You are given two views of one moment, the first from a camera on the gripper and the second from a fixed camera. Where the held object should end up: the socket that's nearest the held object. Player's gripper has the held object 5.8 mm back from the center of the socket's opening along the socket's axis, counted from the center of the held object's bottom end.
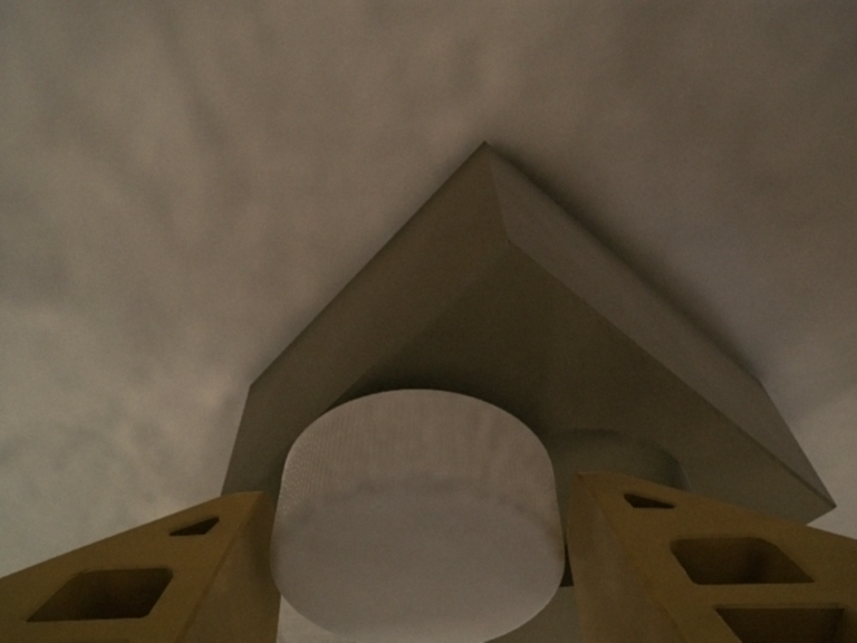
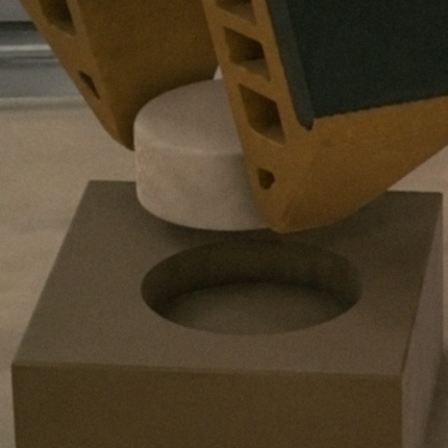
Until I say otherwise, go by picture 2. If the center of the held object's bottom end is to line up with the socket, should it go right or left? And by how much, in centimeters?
right, 0.12 cm
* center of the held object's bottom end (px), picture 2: (243, 187)
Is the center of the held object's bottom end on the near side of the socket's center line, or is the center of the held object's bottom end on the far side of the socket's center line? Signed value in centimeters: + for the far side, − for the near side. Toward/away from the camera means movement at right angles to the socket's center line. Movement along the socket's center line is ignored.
+2.67
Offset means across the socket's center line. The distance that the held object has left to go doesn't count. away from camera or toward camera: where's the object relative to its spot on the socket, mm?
away from camera, 26.7 mm
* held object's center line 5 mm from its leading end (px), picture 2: (241, 160)
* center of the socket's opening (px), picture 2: (252, 285)
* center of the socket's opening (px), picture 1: (569, 515)
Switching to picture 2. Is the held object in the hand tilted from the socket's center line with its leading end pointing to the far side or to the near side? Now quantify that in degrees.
near side, 0.9°
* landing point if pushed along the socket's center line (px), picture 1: (418, 456)
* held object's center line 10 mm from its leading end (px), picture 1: (417, 551)
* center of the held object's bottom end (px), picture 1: (418, 487)
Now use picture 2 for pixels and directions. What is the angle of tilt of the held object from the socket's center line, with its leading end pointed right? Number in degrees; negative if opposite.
+1.8
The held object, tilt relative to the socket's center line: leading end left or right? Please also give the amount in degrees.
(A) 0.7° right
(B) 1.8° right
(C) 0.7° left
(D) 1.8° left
B
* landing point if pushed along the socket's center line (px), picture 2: (244, 218)
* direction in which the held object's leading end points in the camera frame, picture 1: [0.00, -0.60, 0.80]
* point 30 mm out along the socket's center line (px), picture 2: (248, 117)
